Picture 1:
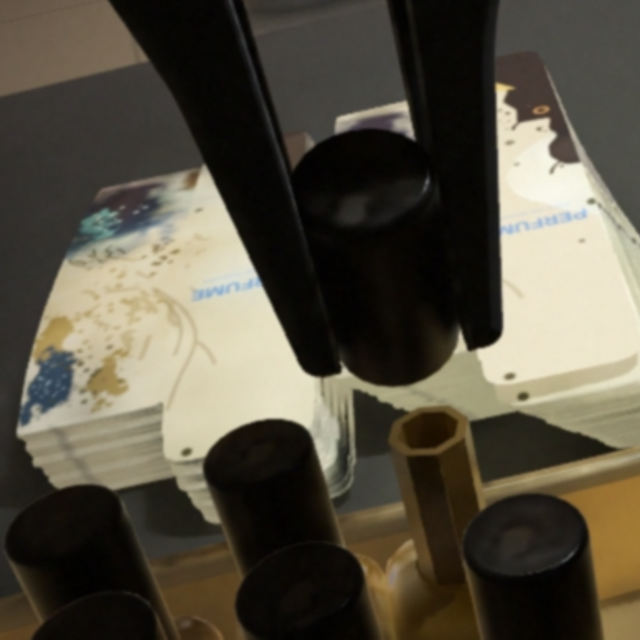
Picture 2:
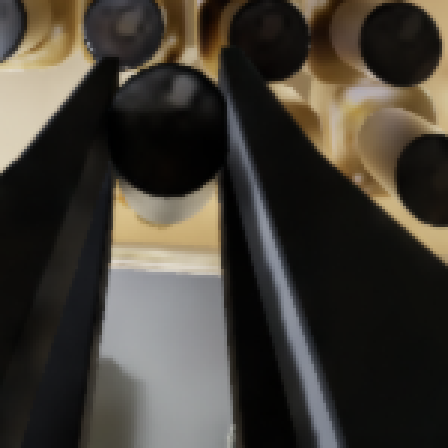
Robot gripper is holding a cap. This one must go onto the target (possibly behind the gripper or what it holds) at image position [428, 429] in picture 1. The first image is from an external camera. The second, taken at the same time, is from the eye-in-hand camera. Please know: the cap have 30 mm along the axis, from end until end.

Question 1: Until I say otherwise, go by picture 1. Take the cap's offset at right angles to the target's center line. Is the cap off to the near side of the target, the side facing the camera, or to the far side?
near
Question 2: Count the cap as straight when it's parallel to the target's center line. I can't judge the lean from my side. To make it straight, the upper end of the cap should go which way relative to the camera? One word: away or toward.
away
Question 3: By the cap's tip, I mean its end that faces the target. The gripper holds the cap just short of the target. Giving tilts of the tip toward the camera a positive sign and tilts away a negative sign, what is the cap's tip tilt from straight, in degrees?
-22°
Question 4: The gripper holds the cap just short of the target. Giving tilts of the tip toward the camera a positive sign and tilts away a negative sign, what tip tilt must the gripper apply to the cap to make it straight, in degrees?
+22°
